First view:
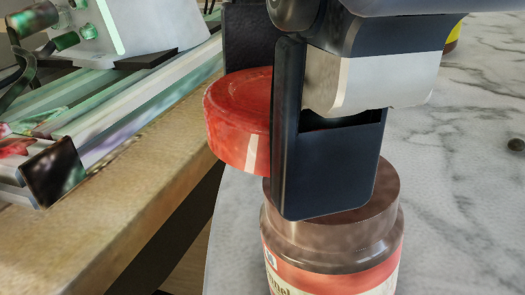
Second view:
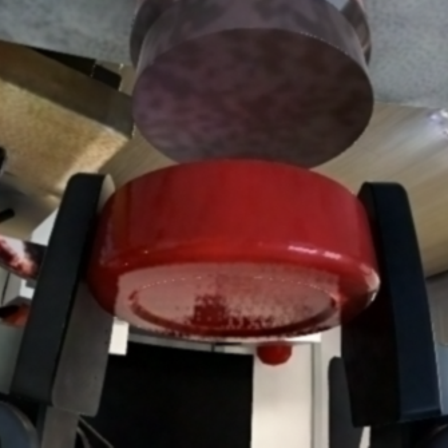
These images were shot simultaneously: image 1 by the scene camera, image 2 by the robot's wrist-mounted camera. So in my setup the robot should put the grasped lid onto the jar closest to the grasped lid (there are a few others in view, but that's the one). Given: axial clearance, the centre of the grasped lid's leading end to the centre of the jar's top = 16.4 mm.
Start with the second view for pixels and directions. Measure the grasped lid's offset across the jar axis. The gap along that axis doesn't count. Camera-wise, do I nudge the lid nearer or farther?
nearer

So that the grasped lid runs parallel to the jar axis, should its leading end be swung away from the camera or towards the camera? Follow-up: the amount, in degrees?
towards, 7°

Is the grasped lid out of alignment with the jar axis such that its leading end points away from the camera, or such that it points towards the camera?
away

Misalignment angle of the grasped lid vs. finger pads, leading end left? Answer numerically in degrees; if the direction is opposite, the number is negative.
1

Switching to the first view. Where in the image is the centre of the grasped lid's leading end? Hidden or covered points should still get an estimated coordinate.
[288, 133]

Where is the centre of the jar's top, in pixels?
[328, 176]

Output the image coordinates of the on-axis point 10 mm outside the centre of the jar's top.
[328, 148]

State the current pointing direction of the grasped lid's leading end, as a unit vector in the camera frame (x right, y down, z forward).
[0.00, 0.87, 0.50]

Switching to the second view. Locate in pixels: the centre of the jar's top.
[253, 120]

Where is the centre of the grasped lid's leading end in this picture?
[233, 239]

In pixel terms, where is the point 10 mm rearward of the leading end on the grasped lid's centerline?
[232, 296]

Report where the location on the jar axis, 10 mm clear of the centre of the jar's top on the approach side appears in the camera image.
[253, 174]

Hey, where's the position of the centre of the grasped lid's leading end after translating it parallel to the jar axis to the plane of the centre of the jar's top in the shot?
[235, 154]

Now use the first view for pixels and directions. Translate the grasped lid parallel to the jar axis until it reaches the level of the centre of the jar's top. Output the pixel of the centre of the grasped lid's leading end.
[292, 181]
